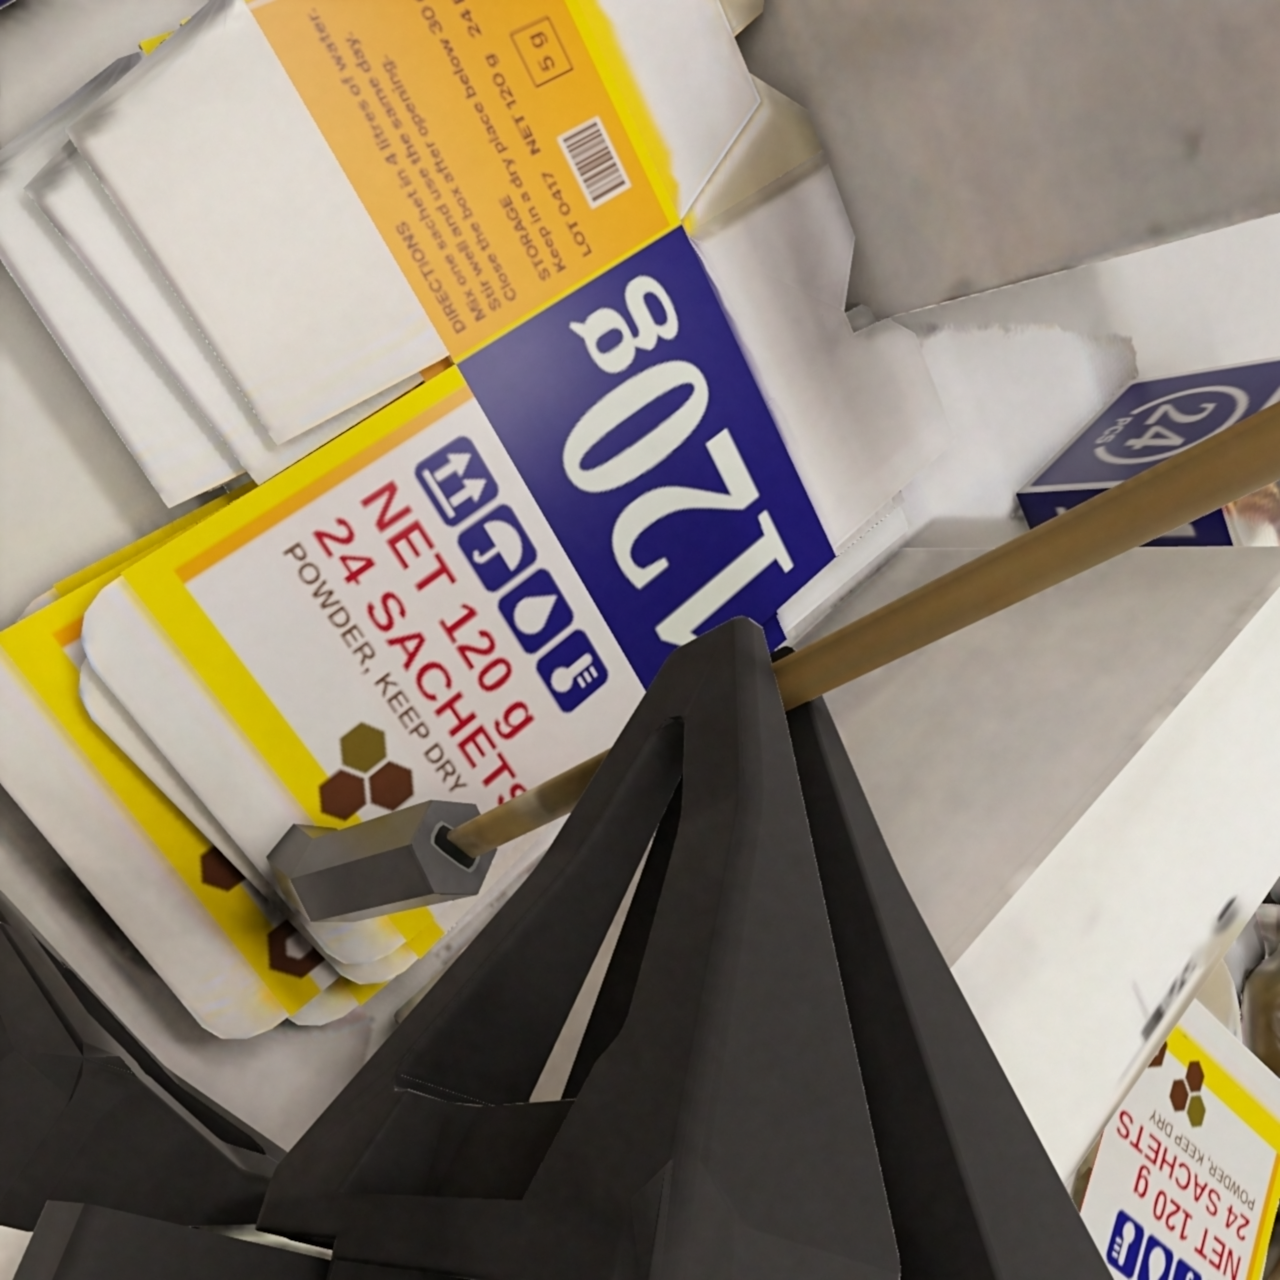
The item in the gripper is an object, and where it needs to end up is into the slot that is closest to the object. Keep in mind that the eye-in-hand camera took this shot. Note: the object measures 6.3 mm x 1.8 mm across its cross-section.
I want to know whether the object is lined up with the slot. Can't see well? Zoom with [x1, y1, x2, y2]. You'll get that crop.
[400, 750, 590, 940]
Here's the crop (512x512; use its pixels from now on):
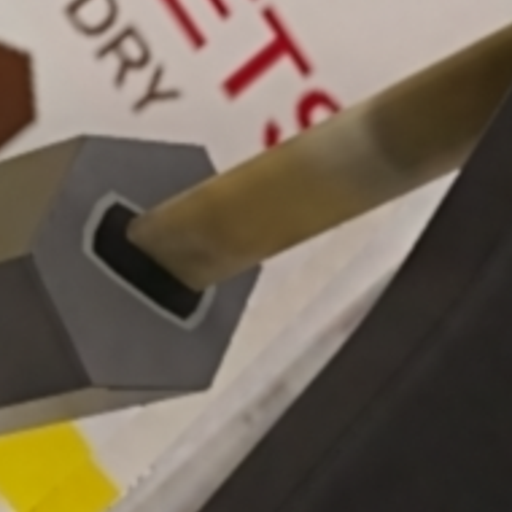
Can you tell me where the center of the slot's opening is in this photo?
[150, 261]
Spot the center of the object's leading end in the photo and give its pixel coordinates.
[167, 254]
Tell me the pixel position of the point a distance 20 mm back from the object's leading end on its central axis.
[351, 164]
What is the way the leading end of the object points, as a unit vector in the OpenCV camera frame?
[-0.63, 0.39, 0.67]
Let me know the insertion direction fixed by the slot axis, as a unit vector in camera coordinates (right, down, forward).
[-0.71, 0.29, 0.64]
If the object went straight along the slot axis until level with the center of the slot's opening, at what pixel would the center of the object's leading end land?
[157, 257]
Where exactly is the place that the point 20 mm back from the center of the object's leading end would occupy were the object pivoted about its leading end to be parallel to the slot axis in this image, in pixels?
[379, 196]
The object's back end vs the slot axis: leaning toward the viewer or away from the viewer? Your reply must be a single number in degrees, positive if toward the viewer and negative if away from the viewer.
4
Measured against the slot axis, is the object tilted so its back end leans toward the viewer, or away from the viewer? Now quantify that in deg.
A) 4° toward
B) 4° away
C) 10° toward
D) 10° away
A
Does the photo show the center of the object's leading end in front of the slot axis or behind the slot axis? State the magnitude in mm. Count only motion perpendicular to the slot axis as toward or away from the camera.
0.6 mm behind
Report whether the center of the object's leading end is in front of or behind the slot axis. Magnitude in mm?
0.6 mm behind
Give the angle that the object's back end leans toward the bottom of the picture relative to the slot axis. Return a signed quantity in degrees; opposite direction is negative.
-6
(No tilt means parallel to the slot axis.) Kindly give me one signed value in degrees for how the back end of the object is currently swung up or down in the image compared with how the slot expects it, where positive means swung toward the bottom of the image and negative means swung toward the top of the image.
-6°
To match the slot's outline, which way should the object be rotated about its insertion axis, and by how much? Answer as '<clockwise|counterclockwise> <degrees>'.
counterclockwise 5
